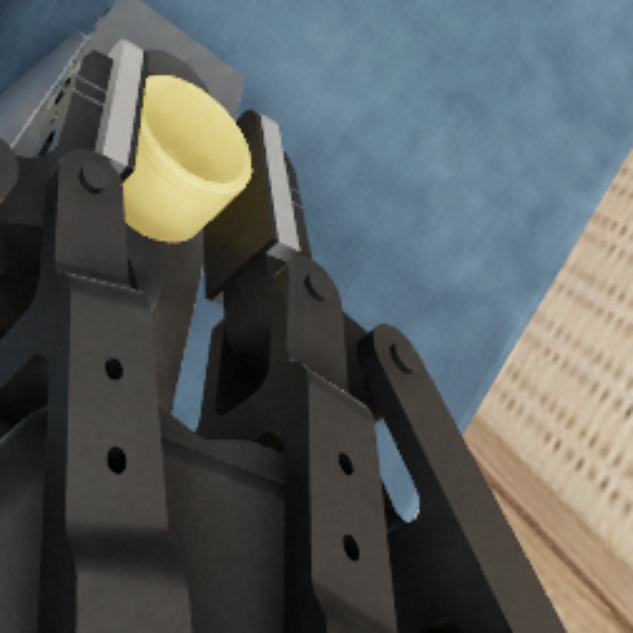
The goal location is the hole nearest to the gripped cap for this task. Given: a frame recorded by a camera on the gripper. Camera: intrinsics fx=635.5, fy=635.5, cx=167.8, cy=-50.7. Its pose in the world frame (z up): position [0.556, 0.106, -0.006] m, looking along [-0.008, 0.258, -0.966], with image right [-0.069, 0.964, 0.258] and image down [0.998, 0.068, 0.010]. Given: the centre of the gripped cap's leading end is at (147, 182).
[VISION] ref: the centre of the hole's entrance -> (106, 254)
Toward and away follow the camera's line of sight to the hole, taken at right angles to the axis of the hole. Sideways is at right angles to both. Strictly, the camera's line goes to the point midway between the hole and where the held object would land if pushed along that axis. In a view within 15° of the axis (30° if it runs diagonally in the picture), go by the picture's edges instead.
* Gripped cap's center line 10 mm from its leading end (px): (172, 154)
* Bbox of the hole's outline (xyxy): [45, 192, 162, 327]
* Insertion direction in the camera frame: [-0.55, 0.71, 0.43]
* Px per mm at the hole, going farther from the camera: 3.5
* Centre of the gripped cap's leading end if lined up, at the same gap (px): (151, 209)
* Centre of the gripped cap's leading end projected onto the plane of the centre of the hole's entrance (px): (104, 227)
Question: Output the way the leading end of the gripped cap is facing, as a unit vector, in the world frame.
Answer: [0.78, -0.38, -0.50]
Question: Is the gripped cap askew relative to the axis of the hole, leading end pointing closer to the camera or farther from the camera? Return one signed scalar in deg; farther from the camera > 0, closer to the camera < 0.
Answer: -3.2
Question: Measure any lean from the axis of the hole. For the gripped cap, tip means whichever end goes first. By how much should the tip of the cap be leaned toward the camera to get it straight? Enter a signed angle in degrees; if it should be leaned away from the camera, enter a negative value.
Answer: -3.2°
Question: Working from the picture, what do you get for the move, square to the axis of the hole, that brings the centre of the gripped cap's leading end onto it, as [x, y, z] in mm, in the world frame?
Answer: [3.9, -0.1, 5.3]
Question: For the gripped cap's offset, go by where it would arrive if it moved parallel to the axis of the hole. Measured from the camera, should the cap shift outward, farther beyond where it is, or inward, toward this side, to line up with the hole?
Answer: Inward
